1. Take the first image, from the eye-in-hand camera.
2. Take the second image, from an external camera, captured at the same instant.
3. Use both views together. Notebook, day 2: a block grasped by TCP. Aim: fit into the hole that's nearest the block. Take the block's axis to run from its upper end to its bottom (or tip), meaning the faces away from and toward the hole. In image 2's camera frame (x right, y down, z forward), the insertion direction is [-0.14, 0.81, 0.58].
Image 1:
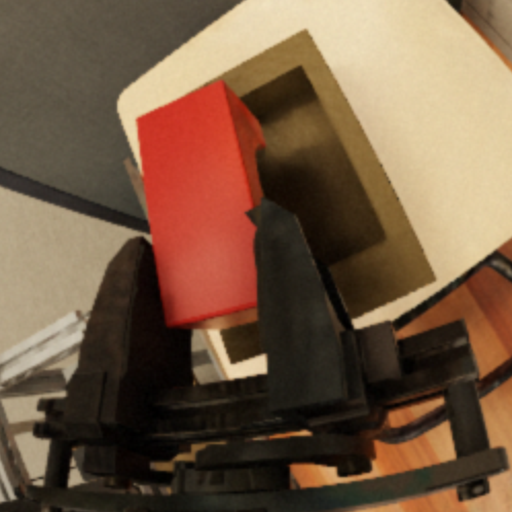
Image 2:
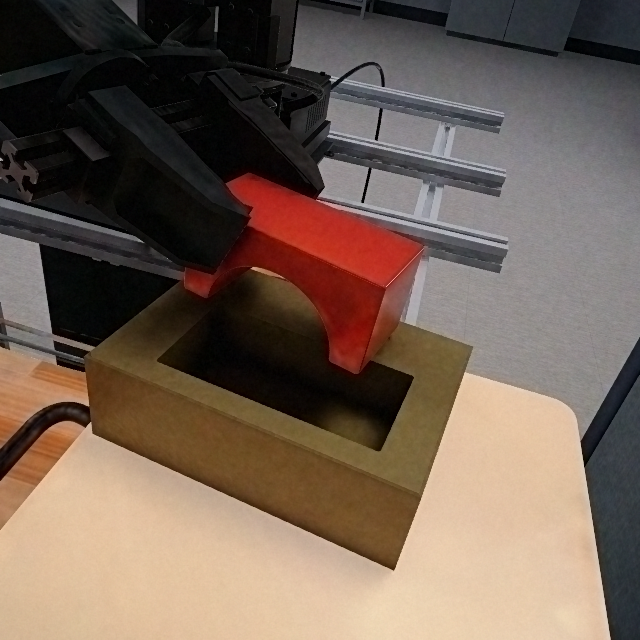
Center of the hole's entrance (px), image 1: (295, 167)
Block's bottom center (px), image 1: (240, 223)
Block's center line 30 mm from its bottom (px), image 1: (195, 197)
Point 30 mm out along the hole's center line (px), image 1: (265, 135)
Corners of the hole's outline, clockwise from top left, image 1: (218, 108), (301, 64), (387, 238), (286, 285)
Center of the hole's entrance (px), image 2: (288, 368)
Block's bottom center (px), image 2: (291, 308)
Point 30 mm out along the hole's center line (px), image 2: (302, 277)
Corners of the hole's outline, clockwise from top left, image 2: (155, 360), (217, 303), (414, 376), (380, 452)
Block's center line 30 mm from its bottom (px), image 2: (307, 222)
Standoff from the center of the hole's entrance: 3.9 mm
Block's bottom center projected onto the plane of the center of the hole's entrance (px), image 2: (289, 318)
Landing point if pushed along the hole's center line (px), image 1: (245, 225)
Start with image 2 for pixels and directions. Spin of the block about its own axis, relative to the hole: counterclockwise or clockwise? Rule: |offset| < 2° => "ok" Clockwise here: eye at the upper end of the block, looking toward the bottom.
Clockwise
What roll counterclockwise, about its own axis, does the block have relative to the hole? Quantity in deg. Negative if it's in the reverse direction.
-6.2
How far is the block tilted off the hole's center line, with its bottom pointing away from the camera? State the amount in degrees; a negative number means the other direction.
1.2
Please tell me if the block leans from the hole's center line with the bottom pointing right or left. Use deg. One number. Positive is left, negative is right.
2.5
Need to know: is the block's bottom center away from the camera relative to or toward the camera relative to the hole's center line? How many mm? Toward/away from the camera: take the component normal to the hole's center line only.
Away, 23.7 mm
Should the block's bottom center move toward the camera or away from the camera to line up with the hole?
Toward
